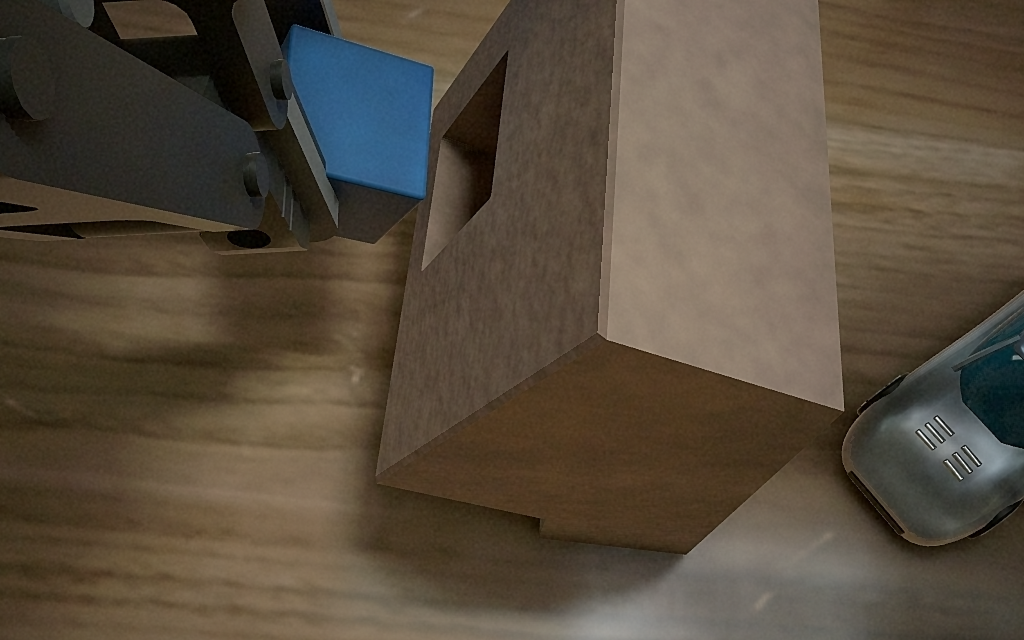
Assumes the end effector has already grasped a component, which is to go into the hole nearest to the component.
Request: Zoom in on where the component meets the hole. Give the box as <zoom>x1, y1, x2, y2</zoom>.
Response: <zoom>220, 0, 650, 430</zoom>
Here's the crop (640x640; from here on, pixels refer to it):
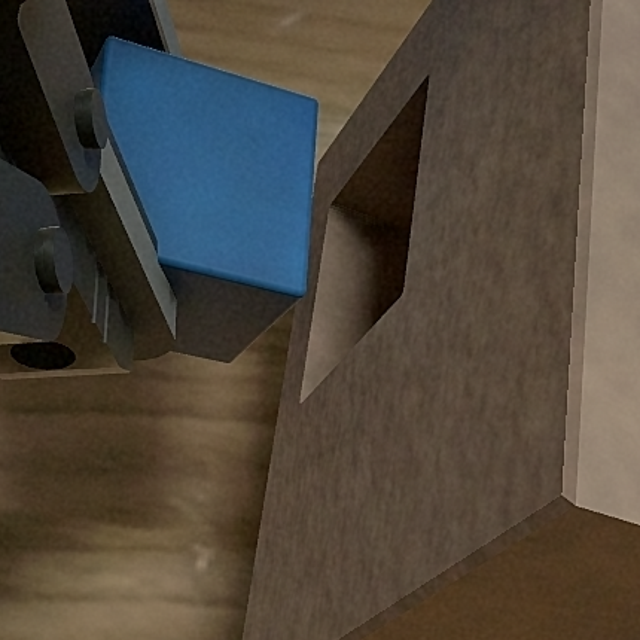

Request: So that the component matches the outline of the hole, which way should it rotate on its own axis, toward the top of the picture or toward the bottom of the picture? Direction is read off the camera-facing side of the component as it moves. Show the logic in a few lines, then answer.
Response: Across its leading end, its midline runs from [266, 333] to [280, 145]
Matched to the hole, that would run from [270, 329] to [276, 150]
So it's rolled about 6° toward the bottom of the picture
So: Up

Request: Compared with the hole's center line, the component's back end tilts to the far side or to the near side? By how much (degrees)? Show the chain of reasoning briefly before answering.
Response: Leading end at [274, 237]
10 mm back along its center line: [195, 217]
If it were straight, that would be at [195, 209]
The difference has a component of 1.2 px to the near side
At about 1.37 px/mm, that's 1.2 / 1.37 = 0.9 mm
Its back end leans asin(0.9 / 10) = 5° that way, so its leading end points to the far side
So: Near side, 5°

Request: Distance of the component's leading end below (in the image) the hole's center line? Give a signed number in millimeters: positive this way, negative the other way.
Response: 2.7

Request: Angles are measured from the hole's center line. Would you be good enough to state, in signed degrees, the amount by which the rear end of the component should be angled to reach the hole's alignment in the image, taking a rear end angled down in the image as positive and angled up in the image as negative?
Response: -5°

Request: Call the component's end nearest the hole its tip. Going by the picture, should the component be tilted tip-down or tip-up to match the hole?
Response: tip-down

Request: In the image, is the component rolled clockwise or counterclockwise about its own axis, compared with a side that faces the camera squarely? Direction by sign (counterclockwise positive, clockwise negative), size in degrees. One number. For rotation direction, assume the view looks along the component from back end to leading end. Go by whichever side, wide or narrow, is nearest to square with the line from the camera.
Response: 27

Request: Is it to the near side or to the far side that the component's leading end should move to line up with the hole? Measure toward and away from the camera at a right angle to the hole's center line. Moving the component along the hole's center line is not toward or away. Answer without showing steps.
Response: Near side

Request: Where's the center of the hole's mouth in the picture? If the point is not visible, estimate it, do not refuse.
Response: [362, 244]

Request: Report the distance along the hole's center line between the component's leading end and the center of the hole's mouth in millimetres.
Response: 7.4 mm

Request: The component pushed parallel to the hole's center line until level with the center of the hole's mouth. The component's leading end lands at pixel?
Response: [329, 257]

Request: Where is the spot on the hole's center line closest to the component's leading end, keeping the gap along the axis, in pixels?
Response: [303, 223]

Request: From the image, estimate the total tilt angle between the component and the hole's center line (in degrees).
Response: 7°
